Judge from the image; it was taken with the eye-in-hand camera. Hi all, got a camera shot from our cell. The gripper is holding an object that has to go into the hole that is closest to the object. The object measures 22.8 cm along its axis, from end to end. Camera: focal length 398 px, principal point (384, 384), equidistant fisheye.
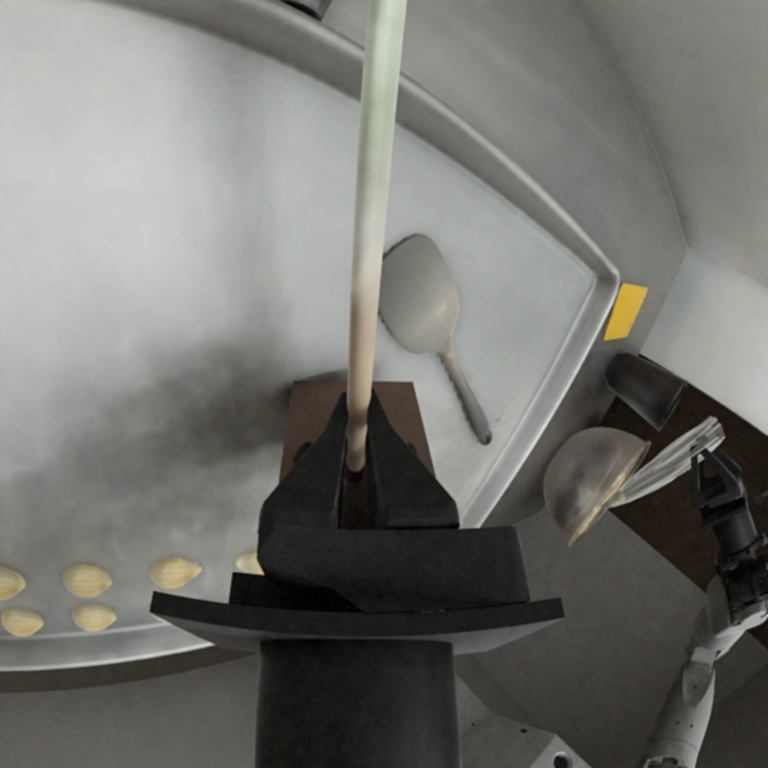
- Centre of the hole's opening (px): (356, 461)
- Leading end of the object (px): (355, 459)
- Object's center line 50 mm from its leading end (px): (359, 380)
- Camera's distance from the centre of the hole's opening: 18.7 cm
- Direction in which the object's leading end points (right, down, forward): [-0.08, 0.73, 0.68]
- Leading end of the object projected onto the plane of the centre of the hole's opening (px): (355, 461)
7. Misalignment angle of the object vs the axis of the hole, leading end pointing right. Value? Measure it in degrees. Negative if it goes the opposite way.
0
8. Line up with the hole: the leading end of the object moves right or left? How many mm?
0 mm
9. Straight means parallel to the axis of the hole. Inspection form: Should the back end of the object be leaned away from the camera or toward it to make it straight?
The back end should be leaned 7° away from the camera.
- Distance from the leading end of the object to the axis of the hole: 0 mm
